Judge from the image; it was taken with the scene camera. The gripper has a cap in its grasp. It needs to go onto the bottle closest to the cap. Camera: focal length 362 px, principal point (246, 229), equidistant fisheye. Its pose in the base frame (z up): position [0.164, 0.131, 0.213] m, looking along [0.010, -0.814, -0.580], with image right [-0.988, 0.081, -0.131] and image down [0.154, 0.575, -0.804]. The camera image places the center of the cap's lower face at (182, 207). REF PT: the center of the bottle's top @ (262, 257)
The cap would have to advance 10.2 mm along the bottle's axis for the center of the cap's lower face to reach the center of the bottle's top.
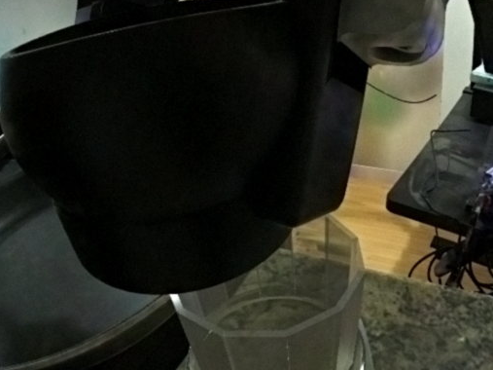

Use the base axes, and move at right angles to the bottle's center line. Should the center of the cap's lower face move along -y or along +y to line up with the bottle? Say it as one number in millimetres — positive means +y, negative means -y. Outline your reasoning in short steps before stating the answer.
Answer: Move right ≈ 14.0 mm, along [-1.00, -0.09, 0.00]
Move to the far side ≈ -8.5 mm, along [0.09, -1.00, 0.00]
y: 14.0 × -0.09 + -8.5 × -1.0 = 7.2 mm
Final answer: +7.2
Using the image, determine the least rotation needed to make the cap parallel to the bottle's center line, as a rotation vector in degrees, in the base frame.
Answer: [4, 3, 0]
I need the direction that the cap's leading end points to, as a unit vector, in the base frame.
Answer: [0.05, -0.07, -1.00]
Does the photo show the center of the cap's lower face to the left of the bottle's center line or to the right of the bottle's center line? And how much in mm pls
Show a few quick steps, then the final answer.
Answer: Leading end at (182, 207), bottle at (262, 257)
Gap along the axis ≈ 10.2 mm
Pushed straight on, it lands at (193, 246)
Its miss has a component of 65.8 px left
Scale that way ≈ 4.71 px/mm
Offset = 65.8 / 4.71 = 14.0 mm
Final answer: 14.0 mm left
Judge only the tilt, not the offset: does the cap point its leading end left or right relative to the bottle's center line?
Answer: left
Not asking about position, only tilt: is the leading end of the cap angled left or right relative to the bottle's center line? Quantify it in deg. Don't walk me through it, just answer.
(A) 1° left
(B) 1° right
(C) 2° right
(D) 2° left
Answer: D
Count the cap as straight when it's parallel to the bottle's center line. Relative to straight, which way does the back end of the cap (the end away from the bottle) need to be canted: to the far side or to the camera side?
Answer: Far side
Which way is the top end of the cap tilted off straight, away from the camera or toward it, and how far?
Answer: Toward the camera, 4 degrees
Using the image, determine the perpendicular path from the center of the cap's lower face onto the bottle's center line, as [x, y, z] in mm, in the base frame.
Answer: [-14.7, 7.2, 0.0]
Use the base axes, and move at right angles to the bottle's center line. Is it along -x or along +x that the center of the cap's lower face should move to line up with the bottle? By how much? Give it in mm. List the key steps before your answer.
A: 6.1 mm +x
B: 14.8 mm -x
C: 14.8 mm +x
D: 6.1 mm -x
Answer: Move right ≈ 14.0 mm, along [-1.00, -0.09, 0.00]
Move to the far side ≈ -8.5 mm, along [0.09, -1.00, 0.00]
x: 14.0 × -1.0 + -8.5 × 0.09 = -14.8 mm
Final answer: B
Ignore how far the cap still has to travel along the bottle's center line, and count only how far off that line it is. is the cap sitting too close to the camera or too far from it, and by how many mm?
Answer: too far from the camera, 8.5 mm
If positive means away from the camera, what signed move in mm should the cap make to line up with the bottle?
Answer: -8.5 mm
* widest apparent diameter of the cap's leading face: 227 px
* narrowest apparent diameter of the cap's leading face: 136 px
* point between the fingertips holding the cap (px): (191, 185)
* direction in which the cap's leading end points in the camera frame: [0.08, 0.77, 0.64]
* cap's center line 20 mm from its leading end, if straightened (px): (159, 116)
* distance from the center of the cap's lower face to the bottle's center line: 16.4 mm
